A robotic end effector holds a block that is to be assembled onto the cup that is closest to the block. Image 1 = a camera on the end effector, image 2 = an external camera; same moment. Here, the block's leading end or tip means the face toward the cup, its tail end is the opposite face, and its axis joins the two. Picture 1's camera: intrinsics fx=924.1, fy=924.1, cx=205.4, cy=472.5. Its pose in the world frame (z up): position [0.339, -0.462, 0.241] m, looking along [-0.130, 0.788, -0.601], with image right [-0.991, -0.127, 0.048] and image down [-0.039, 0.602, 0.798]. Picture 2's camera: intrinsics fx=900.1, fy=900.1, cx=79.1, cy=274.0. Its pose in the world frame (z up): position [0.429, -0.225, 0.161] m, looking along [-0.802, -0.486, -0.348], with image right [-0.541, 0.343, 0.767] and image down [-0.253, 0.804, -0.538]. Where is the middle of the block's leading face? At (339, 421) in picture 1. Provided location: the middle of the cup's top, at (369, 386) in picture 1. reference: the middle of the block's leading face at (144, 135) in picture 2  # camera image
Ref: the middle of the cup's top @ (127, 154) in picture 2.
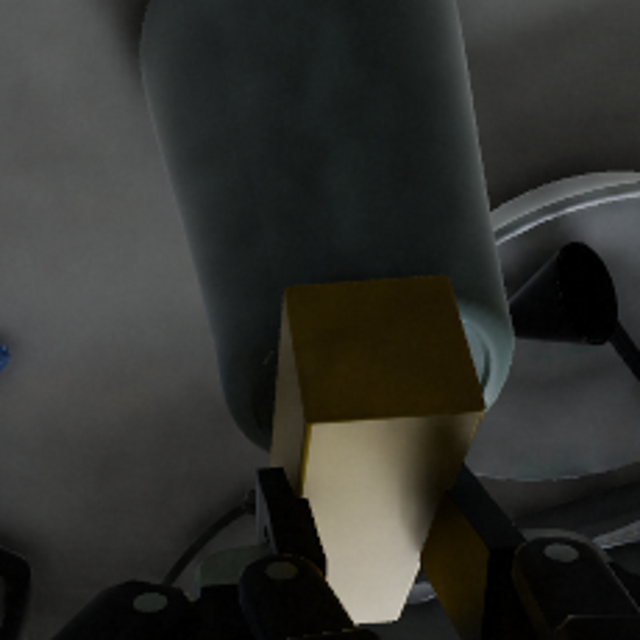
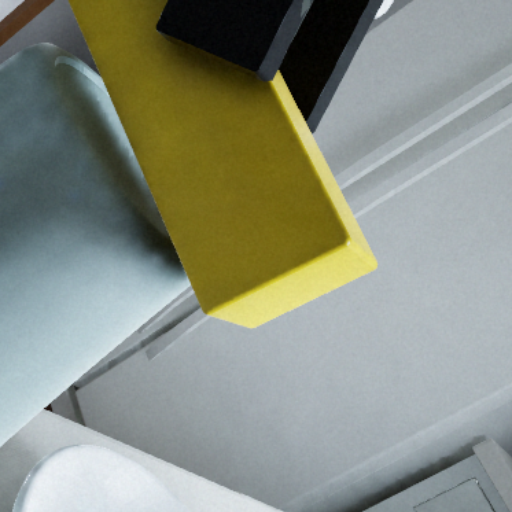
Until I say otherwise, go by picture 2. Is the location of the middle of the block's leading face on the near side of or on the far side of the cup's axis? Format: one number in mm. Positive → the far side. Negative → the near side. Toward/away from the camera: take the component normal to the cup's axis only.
-7
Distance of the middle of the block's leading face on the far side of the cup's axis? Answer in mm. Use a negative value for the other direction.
-7
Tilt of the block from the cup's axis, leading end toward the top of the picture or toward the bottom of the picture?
up
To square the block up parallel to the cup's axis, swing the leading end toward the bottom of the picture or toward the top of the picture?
down
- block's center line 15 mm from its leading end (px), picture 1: (351, 487)
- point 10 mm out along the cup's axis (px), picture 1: (376, 425)
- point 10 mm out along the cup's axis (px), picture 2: (166, 125)
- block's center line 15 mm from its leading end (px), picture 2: (212, 94)
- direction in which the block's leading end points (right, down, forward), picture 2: [-0.82, 0.45, 0.36]
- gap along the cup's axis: 7 mm
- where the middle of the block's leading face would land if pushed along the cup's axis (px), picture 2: (117, 155)
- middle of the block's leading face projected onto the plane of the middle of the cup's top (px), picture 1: (335, 396)
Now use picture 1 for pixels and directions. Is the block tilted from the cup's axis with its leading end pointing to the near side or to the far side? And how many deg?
6 deg to the near side
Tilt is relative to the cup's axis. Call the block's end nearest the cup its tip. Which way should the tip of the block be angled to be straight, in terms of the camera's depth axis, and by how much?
Away from the camera, 6°
